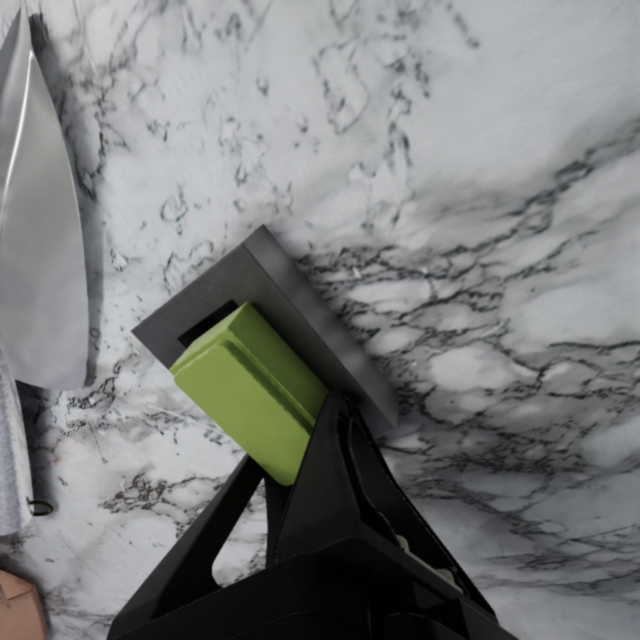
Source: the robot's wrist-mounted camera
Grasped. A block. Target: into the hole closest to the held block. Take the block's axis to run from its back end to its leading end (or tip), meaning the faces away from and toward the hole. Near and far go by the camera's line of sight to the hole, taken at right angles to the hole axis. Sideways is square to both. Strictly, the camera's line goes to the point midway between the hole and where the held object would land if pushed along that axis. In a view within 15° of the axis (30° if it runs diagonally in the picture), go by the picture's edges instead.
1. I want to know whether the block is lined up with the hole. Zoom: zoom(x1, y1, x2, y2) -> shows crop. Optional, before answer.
zoom(120, 160, 460, 500)
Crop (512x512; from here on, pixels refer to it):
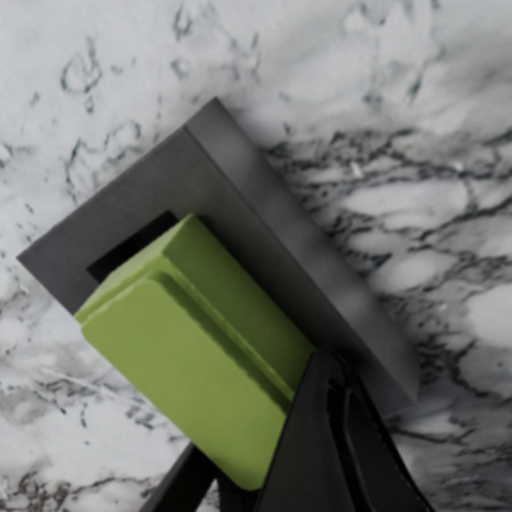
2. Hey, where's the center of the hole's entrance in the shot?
[207, 330]
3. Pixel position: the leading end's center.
[234, 333]
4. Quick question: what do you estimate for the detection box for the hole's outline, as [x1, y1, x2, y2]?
[85, 208, 328, 431]
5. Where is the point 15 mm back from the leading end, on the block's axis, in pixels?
[215, 371]
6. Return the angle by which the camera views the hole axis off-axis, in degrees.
43
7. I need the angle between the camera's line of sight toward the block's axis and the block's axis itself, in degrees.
42
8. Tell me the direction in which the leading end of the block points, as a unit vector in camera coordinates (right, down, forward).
[0.21, -0.49, 0.85]
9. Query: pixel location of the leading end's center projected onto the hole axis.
[205, 334]
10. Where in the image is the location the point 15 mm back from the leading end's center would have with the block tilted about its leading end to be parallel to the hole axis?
[215, 371]
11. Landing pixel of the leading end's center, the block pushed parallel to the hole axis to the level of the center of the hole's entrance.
[236, 329]
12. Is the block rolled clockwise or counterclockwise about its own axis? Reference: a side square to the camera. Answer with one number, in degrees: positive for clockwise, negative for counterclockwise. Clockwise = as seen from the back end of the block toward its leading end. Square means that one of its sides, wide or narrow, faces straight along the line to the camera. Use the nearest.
27
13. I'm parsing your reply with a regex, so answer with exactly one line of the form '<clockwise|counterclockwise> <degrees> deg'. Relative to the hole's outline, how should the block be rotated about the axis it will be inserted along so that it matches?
clockwise 2 deg
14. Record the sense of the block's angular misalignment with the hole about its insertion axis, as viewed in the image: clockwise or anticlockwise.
anticlockwise
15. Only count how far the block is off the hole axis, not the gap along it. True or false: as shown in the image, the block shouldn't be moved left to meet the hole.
False
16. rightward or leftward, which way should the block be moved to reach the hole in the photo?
leftward
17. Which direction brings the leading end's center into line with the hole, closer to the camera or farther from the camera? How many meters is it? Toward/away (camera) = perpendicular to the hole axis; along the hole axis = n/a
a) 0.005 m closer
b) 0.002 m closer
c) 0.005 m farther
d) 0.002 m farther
c
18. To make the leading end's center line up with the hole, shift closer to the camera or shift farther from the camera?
farther
